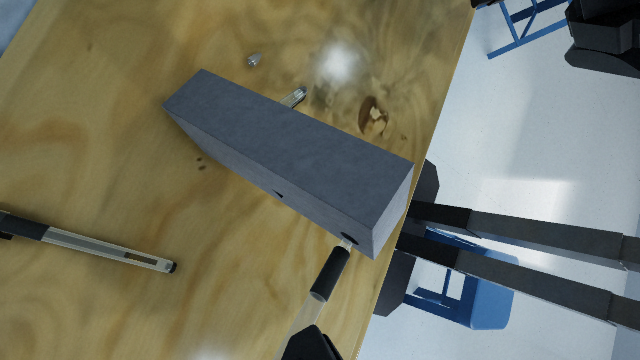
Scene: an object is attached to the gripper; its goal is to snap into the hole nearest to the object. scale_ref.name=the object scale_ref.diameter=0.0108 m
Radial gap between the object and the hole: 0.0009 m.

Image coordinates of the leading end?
(347, 241)
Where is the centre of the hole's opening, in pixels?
(349, 238)
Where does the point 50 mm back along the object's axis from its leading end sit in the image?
(305, 320)
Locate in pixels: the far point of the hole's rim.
(348, 240)
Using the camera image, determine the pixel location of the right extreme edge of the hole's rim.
(358, 244)
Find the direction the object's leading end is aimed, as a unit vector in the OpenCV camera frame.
[0.48, -0.66, 0.59]
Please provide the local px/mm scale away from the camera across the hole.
0.3
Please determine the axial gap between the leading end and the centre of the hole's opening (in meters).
0.0013 m
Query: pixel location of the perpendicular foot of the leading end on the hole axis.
(348, 240)
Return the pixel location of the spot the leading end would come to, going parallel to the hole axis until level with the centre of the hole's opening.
(348, 240)
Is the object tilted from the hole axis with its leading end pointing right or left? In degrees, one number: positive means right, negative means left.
-5
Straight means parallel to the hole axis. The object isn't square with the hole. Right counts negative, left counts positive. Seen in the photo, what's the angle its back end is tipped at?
-5°
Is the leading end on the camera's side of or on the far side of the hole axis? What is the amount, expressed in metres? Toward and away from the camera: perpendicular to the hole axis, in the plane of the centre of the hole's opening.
Hard to tell from this view: probably between 0.0030 m to the camera's side and 0.0090 m to the far side. A closer look or another angle would help.
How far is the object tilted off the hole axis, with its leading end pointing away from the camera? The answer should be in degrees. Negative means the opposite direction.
18
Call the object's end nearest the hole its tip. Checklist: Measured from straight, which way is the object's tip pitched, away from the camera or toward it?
The tip is pitched 18° away from the camera.
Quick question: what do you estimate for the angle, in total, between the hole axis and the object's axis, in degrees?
18°
